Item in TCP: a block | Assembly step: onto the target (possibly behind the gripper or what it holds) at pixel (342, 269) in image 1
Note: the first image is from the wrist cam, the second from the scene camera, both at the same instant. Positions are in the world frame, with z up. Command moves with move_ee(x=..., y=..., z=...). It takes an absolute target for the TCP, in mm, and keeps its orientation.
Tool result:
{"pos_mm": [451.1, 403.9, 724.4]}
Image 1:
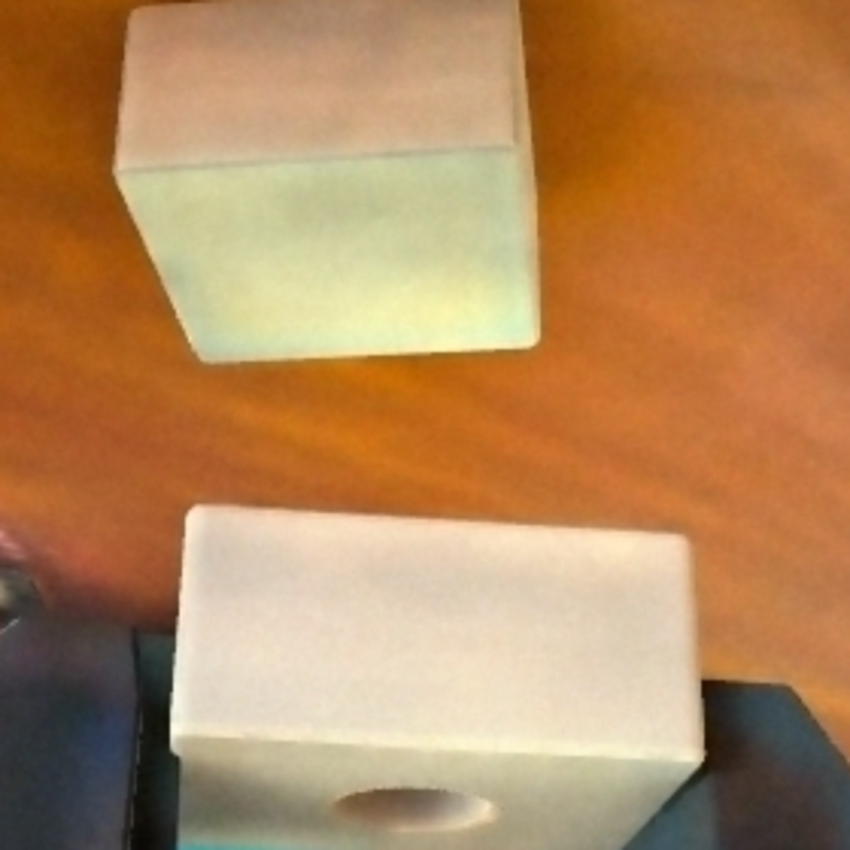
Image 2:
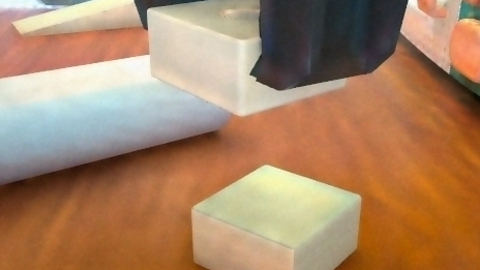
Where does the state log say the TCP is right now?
[451.1, 403.9, 724.4]
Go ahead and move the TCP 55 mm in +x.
move_ee(x=506.1, y=403.9, z=724.4)
